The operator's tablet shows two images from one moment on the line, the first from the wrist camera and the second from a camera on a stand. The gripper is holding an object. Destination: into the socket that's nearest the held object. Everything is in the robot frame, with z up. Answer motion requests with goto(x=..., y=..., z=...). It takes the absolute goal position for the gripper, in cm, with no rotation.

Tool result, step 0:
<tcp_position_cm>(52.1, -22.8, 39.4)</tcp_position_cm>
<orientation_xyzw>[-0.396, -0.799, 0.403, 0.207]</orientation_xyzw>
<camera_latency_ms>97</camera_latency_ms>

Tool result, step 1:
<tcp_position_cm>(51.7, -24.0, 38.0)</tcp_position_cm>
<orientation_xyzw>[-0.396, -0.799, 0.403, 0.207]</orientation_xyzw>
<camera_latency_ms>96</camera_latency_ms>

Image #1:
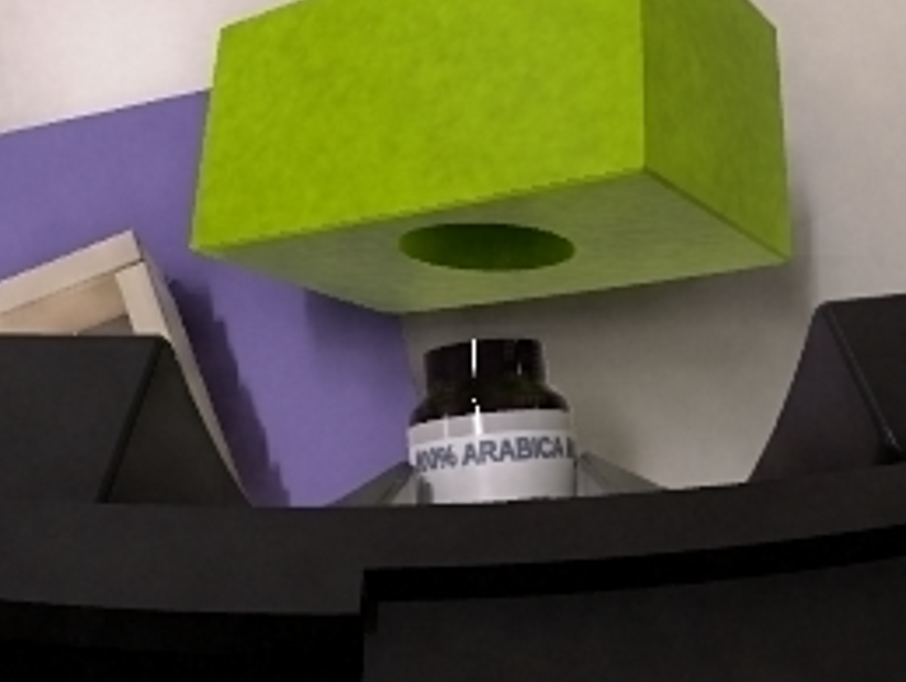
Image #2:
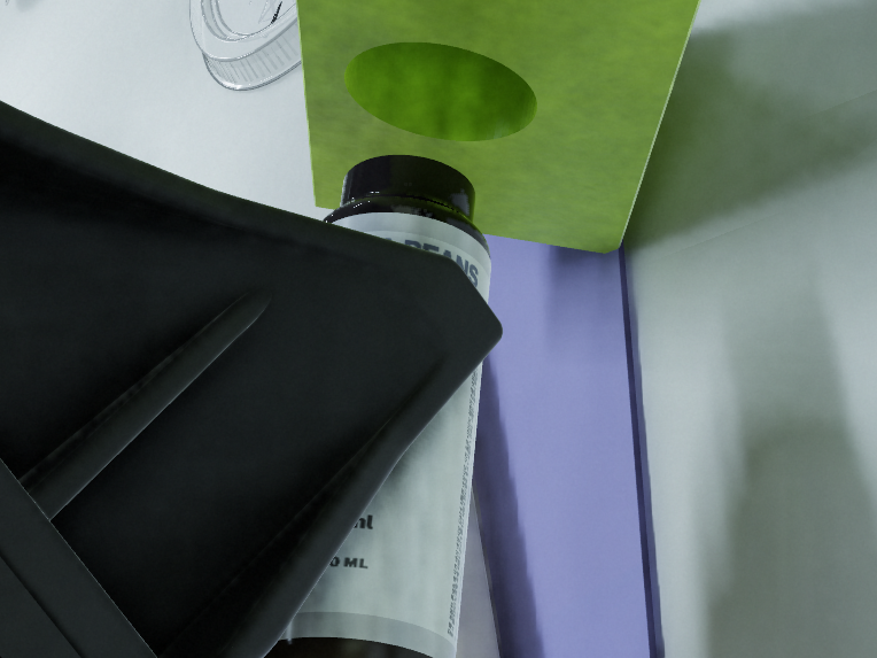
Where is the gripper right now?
(51.7, -24.0, 38.0)
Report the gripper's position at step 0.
(52.1, -22.8, 39.4)
